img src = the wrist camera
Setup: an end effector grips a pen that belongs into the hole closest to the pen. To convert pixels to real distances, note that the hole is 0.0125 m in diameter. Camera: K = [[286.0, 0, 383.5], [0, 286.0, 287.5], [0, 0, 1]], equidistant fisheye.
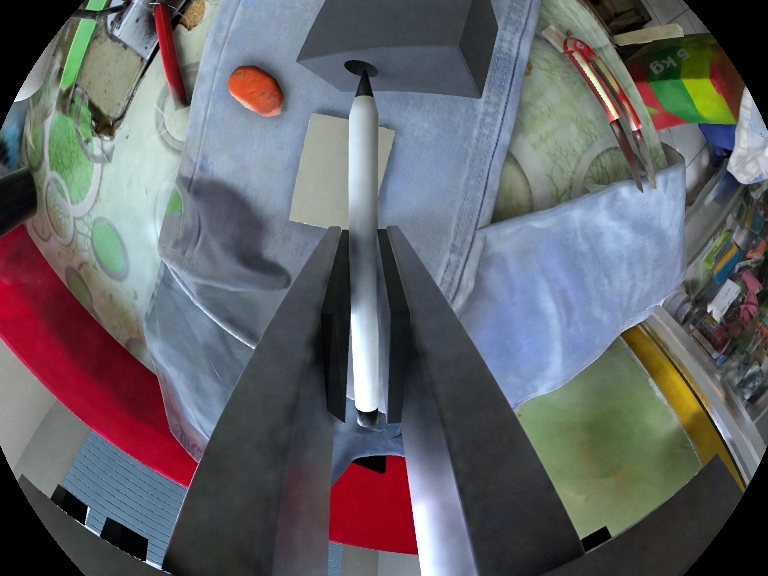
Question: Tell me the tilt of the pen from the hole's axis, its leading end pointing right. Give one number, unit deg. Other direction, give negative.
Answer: -16
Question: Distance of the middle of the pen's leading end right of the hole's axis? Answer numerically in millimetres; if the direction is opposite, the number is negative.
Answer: +1.1
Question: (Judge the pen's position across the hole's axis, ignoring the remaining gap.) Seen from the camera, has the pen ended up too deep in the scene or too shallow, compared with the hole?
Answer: Too shallow
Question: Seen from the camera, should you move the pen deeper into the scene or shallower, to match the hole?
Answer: Deeper
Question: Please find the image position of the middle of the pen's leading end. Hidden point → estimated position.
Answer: [364, 68]
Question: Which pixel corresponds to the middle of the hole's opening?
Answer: [361, 69]
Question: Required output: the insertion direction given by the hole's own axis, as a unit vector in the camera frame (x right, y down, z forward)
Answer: [0.28, -0.93, -0.24]
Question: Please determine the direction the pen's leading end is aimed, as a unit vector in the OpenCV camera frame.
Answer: [0.00, -0.96, -0.28]
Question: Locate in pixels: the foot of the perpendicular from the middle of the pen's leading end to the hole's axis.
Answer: [360, 72]
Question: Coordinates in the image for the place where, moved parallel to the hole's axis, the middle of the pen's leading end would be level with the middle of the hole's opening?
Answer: [366, 65]
